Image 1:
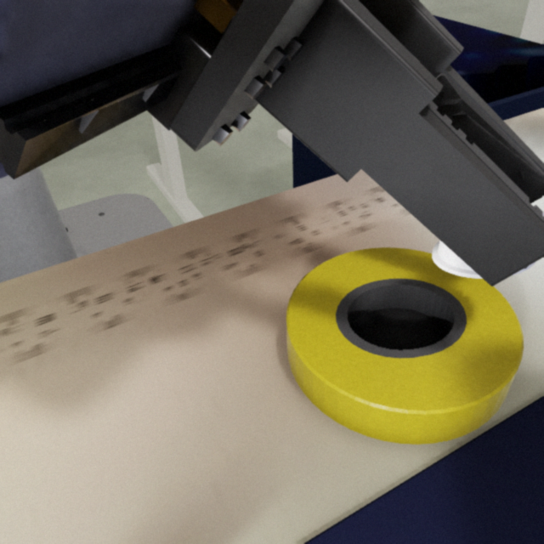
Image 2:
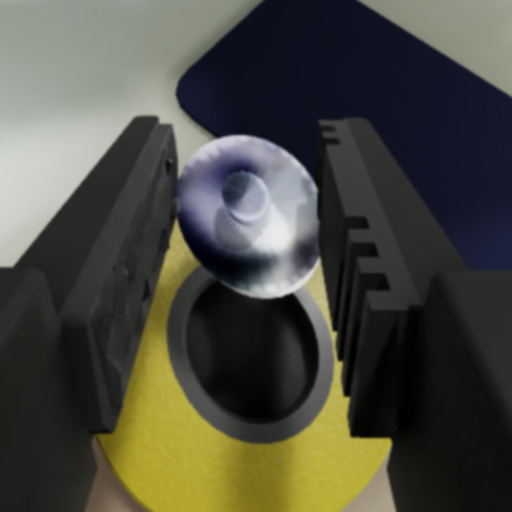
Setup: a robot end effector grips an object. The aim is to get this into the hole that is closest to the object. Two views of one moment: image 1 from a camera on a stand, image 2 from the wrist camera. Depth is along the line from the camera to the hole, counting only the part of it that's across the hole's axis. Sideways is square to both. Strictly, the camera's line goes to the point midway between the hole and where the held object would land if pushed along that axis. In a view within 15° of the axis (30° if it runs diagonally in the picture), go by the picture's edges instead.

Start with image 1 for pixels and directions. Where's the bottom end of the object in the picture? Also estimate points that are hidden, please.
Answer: [483, 254]
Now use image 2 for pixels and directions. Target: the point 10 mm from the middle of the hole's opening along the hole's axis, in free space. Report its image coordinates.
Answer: [253, 338]
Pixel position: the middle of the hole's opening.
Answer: [250, 341]
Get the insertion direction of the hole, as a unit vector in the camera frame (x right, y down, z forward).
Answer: [-0.08, 0.43, 0.90]
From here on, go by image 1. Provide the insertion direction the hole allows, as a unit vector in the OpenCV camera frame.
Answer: [0.04, 0.77, 0.64]
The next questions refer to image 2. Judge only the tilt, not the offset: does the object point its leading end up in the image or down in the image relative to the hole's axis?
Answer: Up
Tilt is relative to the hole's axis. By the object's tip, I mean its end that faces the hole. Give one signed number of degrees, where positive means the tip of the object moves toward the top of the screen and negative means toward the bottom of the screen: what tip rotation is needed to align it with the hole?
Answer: -7
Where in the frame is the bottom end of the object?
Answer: [254, 224]
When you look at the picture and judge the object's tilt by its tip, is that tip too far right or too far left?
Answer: The tip is too far right.
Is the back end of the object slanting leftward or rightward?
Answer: It slants leftward.
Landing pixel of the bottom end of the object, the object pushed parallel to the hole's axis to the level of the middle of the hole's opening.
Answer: [247, 257]
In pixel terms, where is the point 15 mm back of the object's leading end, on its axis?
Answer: [251, 205]
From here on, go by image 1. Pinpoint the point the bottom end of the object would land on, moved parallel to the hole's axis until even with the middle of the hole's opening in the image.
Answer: [462, 327]
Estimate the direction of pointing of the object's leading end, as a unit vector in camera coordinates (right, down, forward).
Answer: [0.12, 0.84, 0.53]
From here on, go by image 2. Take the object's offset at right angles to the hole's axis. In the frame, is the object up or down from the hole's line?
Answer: It's up from the line in the frame.
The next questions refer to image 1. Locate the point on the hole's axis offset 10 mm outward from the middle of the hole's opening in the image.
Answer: [404, 288]
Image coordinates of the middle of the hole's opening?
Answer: [400, 314]
